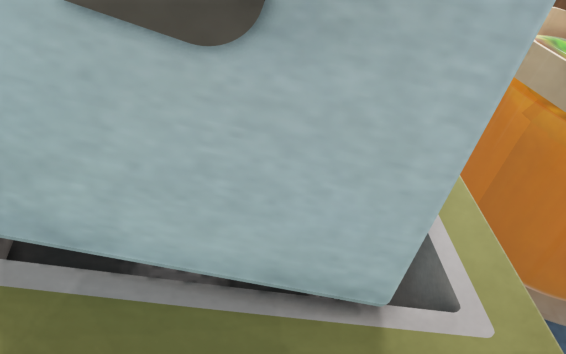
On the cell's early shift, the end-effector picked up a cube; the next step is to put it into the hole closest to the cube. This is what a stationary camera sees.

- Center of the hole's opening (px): (228,142)
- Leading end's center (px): (176,128)
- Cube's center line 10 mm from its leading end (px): (184,81)
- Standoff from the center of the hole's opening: 1.6 mm
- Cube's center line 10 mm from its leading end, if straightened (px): (185,81)
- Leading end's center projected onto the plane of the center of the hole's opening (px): (175,135)
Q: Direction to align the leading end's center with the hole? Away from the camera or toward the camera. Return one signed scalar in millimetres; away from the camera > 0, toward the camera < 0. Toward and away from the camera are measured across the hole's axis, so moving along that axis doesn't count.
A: +2.1
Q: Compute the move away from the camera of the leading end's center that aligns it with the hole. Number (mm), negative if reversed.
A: +2.1
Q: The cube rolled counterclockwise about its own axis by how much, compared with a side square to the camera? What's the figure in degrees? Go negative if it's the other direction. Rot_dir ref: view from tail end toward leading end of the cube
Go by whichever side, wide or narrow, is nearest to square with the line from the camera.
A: -3.5
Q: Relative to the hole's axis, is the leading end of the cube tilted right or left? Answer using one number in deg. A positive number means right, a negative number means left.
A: +0.8
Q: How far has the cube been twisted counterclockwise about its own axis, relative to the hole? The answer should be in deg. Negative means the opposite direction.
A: -5.4
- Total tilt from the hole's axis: 0.8 degrees
